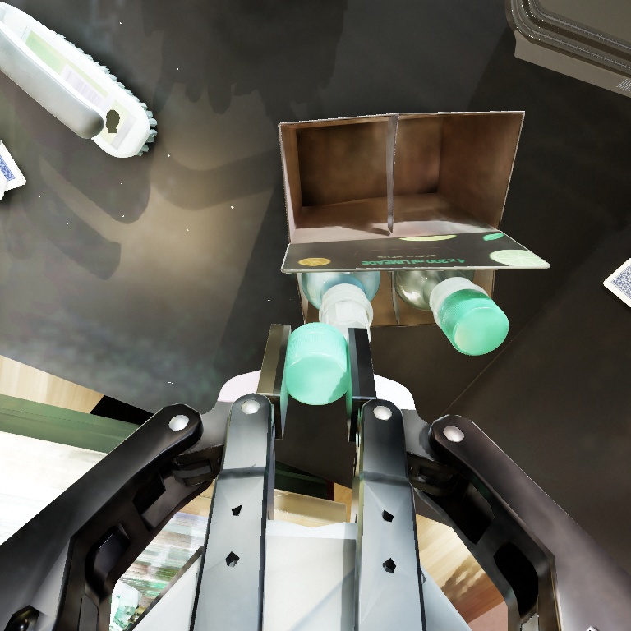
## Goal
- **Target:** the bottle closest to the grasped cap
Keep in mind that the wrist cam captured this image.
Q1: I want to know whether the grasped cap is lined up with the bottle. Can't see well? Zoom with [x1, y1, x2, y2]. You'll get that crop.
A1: [240, 250, 400, 410]
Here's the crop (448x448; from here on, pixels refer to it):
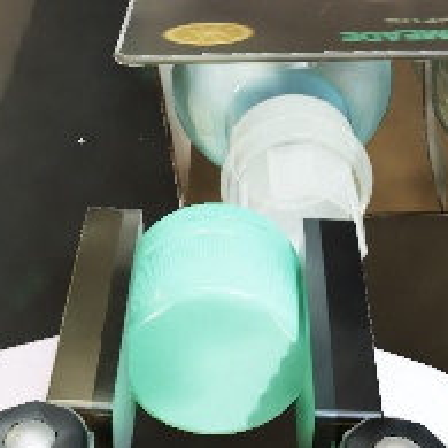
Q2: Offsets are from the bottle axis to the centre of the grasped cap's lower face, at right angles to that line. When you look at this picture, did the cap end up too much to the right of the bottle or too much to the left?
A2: left
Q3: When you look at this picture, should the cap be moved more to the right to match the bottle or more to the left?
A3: right
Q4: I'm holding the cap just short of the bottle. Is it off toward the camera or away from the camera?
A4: It's off toward the camera.
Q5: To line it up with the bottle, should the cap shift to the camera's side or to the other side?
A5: the other side
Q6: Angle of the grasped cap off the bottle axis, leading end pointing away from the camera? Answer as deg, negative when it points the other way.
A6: -4
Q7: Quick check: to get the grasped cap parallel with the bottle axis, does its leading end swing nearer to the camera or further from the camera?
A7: Further
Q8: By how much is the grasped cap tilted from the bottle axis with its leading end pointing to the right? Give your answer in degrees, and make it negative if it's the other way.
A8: 1
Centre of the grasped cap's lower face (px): x=215, y=275
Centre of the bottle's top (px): x=304, y=241
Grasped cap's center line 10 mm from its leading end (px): x=214, y=319
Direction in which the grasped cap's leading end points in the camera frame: [0.01, -0.52, 0.86]
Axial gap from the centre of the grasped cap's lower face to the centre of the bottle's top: 14.9 mm
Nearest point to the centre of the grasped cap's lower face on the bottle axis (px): x=312, y=294
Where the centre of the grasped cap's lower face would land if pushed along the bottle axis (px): x=215, y=223
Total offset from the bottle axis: 14.4 mm
